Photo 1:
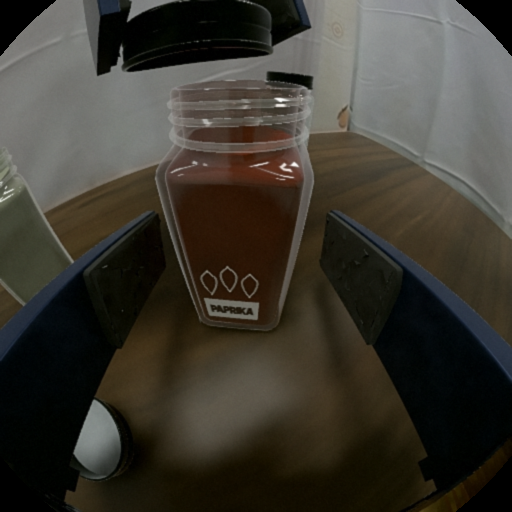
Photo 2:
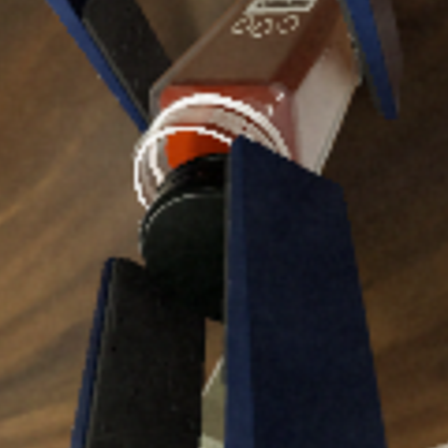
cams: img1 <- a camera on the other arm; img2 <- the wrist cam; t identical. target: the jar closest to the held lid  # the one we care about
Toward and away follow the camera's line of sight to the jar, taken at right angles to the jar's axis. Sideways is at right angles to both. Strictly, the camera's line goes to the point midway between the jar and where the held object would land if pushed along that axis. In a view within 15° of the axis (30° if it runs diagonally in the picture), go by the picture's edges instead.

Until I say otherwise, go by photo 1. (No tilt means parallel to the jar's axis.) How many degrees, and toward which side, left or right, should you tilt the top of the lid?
2 degrees, right

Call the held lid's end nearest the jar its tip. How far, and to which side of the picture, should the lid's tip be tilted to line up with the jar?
2° to the left

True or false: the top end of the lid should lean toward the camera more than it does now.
True

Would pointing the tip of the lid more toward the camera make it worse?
Yes

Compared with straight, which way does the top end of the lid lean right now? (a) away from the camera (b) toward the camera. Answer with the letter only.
a

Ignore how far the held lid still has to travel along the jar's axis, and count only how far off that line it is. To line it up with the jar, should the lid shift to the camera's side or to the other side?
the camera's side

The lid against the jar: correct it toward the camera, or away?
toward the camera

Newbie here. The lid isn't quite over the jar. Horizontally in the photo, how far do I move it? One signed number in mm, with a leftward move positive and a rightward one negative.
-11.1 mm
